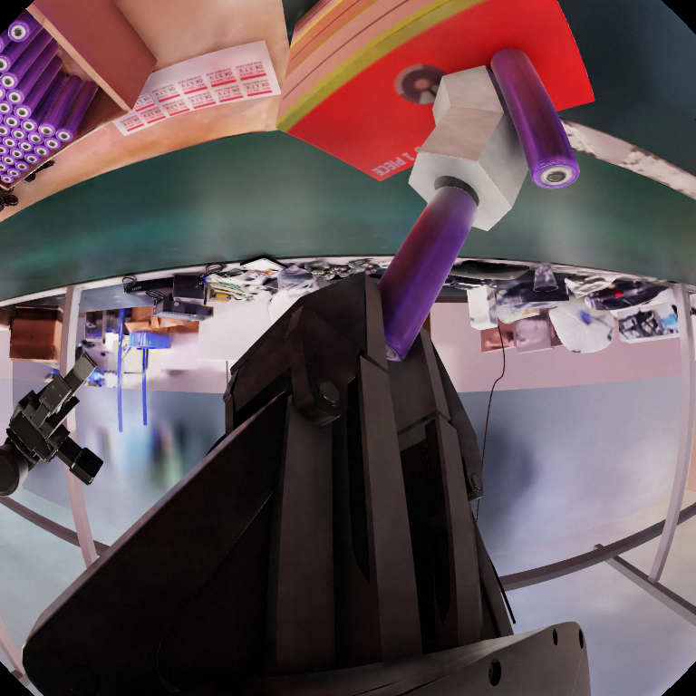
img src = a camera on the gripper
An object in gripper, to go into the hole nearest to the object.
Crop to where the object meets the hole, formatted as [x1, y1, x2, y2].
[350, 110, 600, 360]
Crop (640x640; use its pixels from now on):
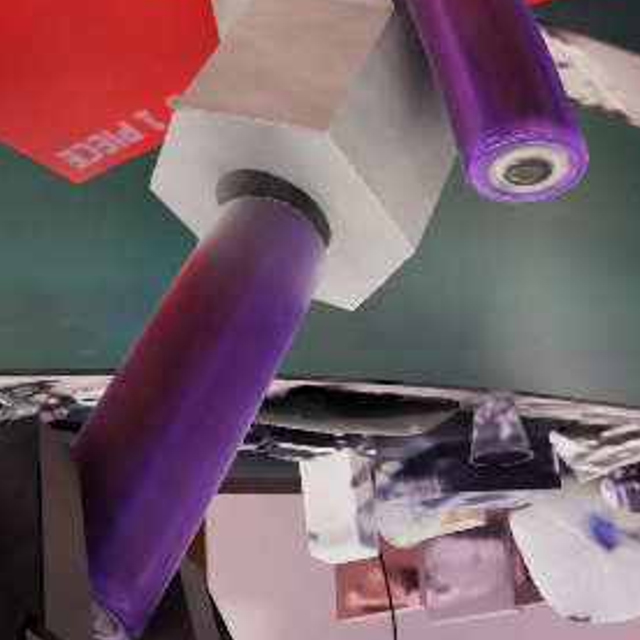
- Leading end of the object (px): (271, 241)
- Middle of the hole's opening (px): (272, 215)
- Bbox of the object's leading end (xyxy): [215, 192, 328, 286]
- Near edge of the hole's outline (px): (290, 182)
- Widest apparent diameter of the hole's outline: 128 px
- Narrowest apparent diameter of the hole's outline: 70 px
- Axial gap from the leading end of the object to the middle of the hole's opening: 5.7 mm
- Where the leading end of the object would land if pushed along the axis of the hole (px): (286, 215)
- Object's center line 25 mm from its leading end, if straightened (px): (196, 370)

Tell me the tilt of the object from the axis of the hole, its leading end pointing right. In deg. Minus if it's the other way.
-1

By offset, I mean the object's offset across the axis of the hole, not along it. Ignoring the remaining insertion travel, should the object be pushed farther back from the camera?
Yes.

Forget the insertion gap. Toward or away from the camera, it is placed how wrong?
Too much toward the camera

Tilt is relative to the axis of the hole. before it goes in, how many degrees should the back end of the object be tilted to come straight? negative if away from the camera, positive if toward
-12°

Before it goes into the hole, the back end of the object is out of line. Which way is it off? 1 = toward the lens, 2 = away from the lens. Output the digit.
1
